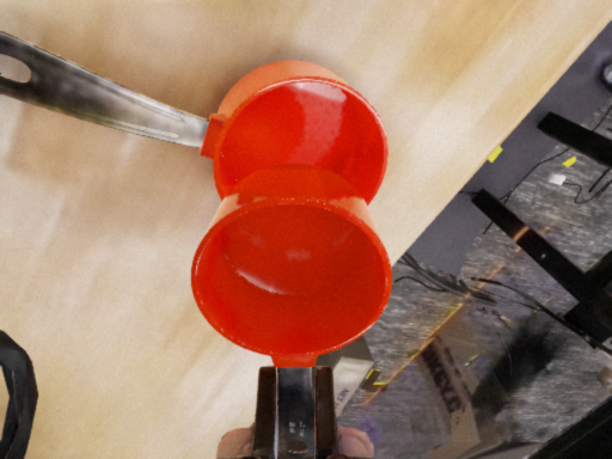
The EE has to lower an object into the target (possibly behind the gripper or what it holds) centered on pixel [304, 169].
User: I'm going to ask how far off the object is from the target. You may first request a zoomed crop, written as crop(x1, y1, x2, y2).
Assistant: crop(40, 0, 400, 360)
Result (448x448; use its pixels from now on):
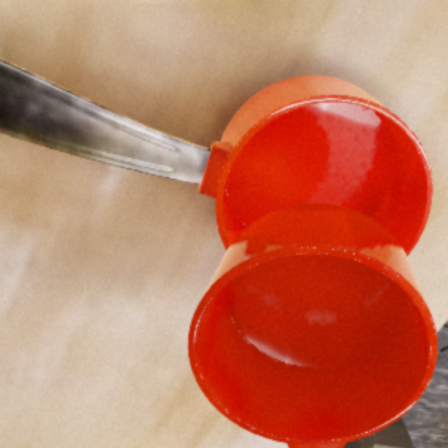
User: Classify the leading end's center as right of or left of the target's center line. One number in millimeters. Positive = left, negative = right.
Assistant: 13.2
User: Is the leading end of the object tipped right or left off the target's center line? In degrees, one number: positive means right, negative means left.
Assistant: 9
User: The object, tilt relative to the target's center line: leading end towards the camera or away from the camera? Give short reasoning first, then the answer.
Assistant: Leading end at (316, 293)
30 mm back along its center line: (314, 353)
If it were straight, that would be at (337, 359)
The difference has a component of 12.4 px towards the camera
At about 2.85 px/mm, that's 12.4 / 2.85 = 4.4 mm
Its back end leans asin(4.4 / 30) = 8° that way, so its leading end points away from the camera
So: Away
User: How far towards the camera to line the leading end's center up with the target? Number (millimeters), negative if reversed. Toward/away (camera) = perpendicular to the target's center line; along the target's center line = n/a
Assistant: 12.5
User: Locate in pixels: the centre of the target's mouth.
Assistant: (328, 210)
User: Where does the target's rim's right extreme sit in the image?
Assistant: (426, 172)
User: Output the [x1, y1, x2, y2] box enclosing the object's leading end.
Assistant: [219, 201, 412, 369]
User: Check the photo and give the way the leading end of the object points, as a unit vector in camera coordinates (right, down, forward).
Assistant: [-0.01, -0.49, 0.87]
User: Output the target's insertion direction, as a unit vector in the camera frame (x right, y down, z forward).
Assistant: [-0.21, -0.56, 0.81]
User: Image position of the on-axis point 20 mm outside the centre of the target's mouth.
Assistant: (342, 239)
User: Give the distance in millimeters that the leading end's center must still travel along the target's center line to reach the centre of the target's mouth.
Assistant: 23.5 mm
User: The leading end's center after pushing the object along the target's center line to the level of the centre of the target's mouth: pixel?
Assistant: (303, 254)
